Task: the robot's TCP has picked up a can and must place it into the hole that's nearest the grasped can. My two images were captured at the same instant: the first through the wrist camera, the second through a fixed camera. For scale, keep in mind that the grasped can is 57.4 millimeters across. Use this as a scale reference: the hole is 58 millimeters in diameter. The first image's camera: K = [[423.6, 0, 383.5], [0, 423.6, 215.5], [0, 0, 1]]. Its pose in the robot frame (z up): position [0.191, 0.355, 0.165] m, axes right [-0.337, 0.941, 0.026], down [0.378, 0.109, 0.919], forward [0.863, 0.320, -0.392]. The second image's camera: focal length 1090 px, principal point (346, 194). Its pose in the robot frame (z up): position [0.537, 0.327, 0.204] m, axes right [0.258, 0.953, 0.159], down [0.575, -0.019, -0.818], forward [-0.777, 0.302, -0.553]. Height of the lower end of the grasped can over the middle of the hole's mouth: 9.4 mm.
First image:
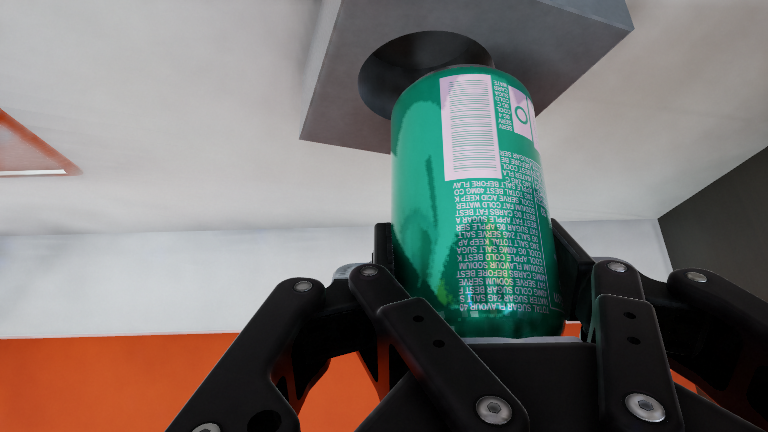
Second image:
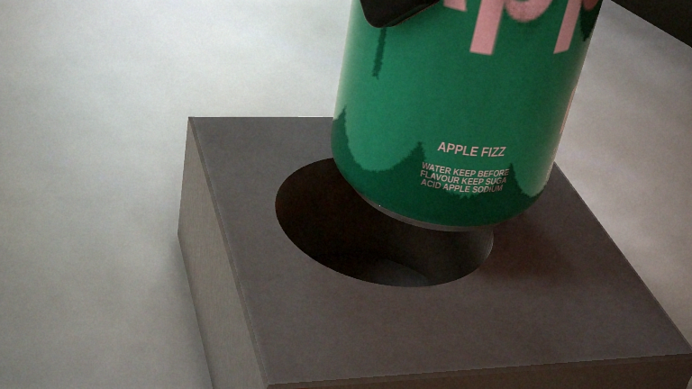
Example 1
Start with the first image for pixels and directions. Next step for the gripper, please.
Shift the can 13 mm left and 3 mm closer to the camera. Then guide it straight in.
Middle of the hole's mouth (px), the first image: (425, 84)
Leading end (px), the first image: (458, 102)
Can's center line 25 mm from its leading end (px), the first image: (462, 154)
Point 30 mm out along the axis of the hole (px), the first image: (430, 144)
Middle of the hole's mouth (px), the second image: (384, 216)
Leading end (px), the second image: (433, 177)
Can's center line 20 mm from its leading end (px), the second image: (448, 113)
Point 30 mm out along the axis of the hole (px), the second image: (406, 118)
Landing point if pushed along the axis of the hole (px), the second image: (426, 206)
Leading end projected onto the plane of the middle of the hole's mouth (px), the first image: (456, 85)
